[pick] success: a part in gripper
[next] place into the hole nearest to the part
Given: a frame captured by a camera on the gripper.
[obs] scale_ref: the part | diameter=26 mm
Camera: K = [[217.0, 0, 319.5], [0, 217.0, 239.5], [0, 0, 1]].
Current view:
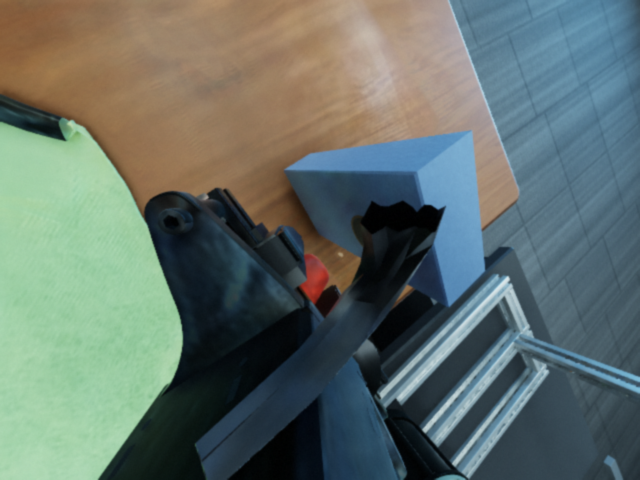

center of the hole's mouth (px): (371, 241)
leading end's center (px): (321, 263)
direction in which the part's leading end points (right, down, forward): [0.77, -0.59, 0.24]
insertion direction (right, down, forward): [0.78, -0.58, 0.23]
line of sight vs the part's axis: 80 degrees
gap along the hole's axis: 26 mm
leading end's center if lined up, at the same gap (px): (331, 273)
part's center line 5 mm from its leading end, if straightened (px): (313, 270)
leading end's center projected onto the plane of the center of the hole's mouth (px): (360, 234)
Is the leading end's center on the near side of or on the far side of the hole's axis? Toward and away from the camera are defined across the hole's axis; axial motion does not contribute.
far side
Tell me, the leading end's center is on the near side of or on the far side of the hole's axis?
far side
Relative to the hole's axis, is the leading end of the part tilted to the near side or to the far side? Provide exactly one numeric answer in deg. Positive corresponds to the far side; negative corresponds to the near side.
1
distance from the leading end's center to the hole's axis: 9 mm
